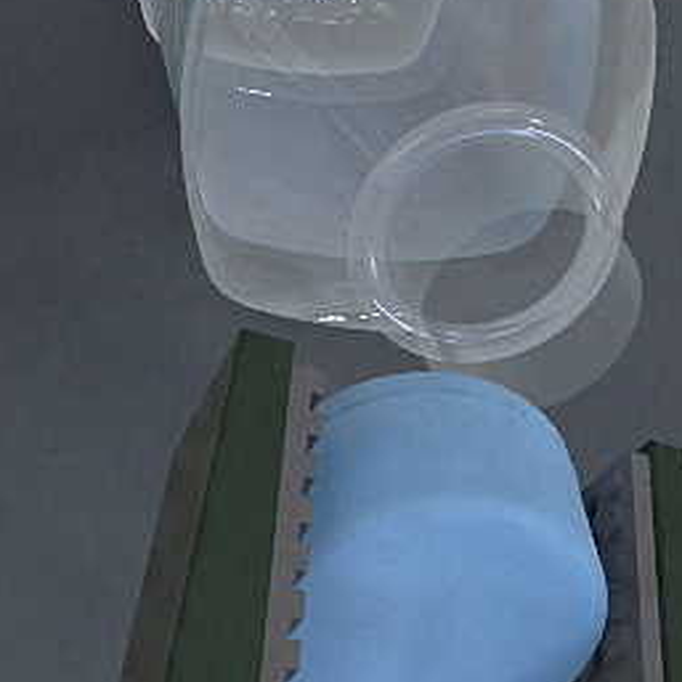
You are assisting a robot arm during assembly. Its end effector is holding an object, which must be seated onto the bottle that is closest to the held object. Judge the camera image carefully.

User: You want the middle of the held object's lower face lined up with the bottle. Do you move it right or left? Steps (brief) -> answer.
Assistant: Leading end at [416, 500], bottle at [489, 242]
Gap along the axis ≈ 33.7 mm
Pushed straight on, it lands at [349, 327]
Its miss has a component of 163.0 px left
Scale that way ≈ 8.52 px/mm
Offset = 163.0 / 8.52 = 19.1 mm
Answer: right
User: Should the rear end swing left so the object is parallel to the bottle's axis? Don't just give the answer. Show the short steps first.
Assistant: Leading end at [416, 500]
10 mm back along its center line: [428, 569]
If it were straight, that would be at [441, 565]
The difference has a component of 13.5 px left
At about 10.75 px/mm, that's 13.5 / 10.75 = 1.3 mm
Its rear end leans asin(1.3 / 10) = 7° that way, so its leading end points right
Answer: no
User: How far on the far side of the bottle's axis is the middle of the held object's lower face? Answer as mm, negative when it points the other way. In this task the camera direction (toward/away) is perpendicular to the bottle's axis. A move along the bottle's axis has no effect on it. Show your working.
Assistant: Leading end at [416, 500], bottle at [489, 242]
Gap along the axis ≈ 33.7 mm
Pushed straight on, it lands at [349, 327]
Its miss has a component of 16.1 px away from the camera
Scale that way ≈ 7.29 px/mm
Offset = 16.1 / 7.29 = 2.2 mm
Answer: 2.2
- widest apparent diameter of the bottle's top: 288 px
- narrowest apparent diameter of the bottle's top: 245 px
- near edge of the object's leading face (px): [351, 383]
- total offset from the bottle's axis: 19.3 mm
